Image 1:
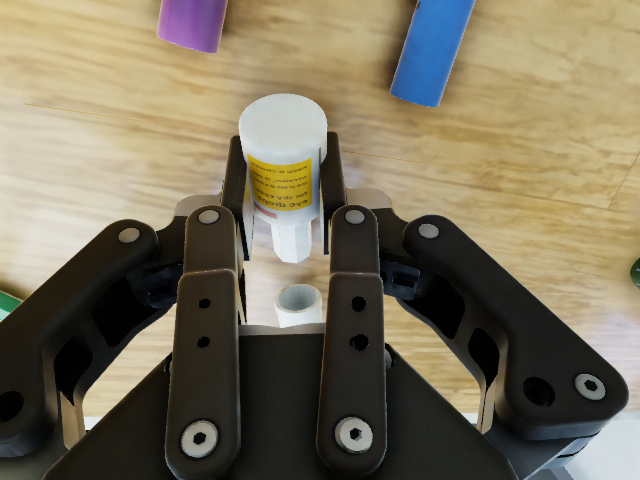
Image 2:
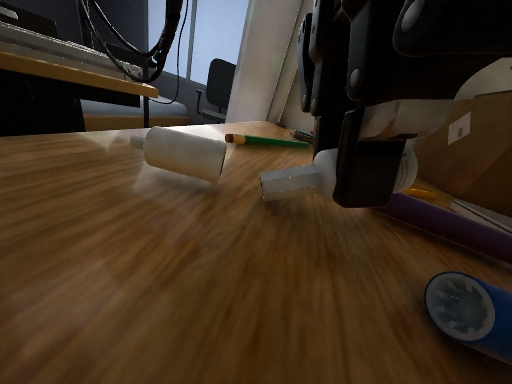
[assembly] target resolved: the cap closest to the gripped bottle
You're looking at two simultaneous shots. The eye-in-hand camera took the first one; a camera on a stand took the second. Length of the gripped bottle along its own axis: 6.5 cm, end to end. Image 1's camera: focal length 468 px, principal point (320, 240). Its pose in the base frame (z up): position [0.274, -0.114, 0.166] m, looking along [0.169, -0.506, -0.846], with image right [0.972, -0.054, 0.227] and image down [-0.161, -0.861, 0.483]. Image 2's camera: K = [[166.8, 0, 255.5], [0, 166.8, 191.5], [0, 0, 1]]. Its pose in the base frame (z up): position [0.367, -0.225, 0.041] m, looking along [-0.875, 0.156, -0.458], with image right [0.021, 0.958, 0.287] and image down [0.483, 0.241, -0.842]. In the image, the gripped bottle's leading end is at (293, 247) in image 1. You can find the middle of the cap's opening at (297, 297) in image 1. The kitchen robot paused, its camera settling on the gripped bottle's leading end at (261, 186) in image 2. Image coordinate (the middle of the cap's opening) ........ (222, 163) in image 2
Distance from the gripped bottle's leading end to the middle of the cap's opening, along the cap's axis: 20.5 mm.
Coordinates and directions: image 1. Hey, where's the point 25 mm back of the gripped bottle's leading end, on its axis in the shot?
(289, 208)
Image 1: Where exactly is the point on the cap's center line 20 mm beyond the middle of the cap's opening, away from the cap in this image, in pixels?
(291, 257)
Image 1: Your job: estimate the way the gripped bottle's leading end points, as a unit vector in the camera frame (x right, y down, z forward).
[0.00, 0.58, 0.82]
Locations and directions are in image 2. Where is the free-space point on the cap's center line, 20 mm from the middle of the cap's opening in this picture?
(264, 174)
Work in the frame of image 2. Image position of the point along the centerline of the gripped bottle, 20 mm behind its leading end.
(302, 180)
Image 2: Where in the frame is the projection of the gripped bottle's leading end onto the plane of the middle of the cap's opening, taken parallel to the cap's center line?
(219, 176)
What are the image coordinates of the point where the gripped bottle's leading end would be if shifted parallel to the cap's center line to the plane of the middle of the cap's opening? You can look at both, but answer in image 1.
(298, 288)
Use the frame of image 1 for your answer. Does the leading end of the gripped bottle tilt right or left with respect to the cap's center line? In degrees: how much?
left, 2 degrees
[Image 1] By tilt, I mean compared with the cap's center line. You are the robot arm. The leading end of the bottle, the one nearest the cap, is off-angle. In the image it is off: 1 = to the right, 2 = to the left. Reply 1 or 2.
2
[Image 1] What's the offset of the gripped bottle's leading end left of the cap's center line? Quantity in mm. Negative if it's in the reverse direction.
-0.9
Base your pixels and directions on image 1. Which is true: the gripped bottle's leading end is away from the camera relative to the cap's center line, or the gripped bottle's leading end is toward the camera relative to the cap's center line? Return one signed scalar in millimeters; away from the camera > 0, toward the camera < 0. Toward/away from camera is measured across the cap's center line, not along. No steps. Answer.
5.9
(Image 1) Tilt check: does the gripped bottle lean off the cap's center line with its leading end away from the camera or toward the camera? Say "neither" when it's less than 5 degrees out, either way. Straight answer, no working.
away
